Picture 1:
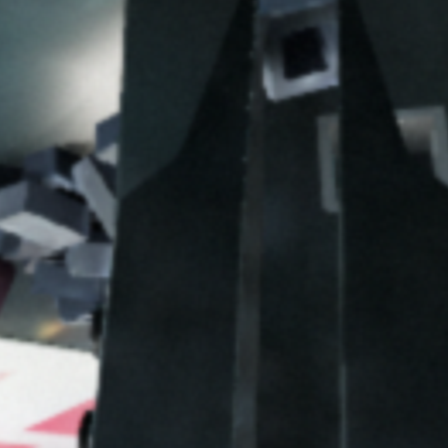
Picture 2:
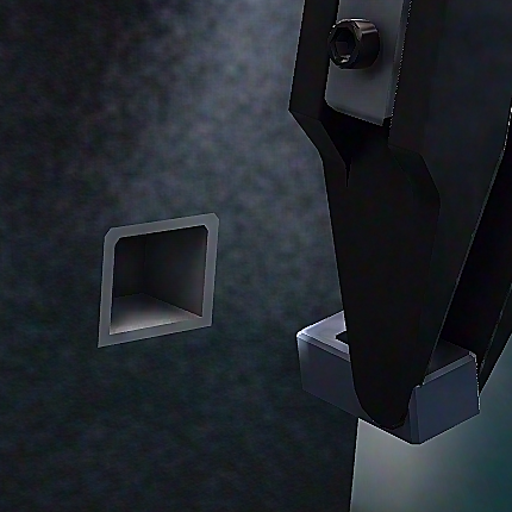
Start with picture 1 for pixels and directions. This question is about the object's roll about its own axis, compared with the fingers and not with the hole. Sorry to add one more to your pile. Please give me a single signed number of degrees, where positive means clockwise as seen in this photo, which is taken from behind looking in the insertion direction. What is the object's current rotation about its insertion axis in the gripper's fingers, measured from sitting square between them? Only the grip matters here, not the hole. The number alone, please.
-17
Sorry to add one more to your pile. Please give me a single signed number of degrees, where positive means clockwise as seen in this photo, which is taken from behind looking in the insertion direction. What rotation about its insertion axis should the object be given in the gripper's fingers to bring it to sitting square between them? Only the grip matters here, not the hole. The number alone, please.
17
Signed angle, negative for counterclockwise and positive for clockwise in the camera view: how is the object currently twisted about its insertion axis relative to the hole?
-14°
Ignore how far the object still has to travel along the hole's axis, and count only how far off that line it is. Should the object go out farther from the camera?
No
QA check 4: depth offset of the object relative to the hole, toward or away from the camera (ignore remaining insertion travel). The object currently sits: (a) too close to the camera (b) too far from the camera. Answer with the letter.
b
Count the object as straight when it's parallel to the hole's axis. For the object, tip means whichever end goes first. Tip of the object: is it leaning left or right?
Left.
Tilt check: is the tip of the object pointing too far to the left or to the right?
left
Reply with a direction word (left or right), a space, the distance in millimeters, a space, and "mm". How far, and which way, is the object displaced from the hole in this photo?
left 10 mm
